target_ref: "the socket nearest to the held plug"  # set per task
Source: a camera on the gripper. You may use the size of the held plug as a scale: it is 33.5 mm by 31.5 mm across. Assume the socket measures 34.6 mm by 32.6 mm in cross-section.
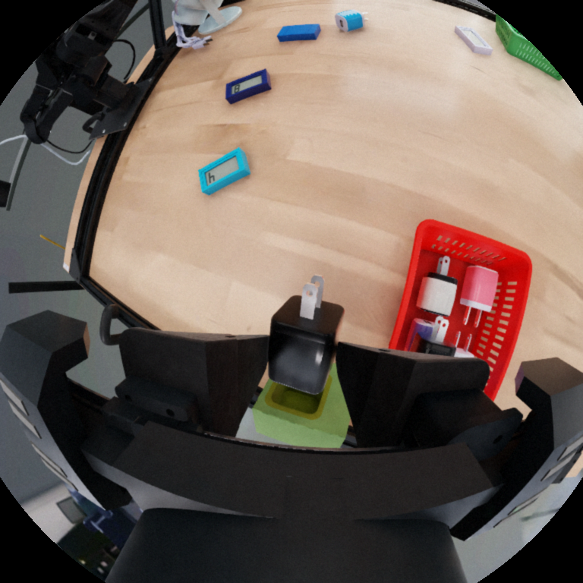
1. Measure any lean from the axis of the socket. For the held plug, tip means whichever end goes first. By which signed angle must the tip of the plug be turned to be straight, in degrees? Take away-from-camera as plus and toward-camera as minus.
+9°

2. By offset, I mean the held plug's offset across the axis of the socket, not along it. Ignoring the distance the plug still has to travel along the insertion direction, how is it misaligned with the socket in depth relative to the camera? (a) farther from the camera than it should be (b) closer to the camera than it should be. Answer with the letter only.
b

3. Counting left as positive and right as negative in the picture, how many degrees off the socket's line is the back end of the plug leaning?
-2°

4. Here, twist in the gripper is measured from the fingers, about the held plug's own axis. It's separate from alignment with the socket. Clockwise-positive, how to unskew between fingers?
-16°

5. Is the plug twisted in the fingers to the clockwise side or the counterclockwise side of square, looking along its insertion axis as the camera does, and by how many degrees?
the clockwise side, 16 degrees

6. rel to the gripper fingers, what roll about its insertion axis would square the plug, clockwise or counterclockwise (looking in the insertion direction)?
counterclockwise
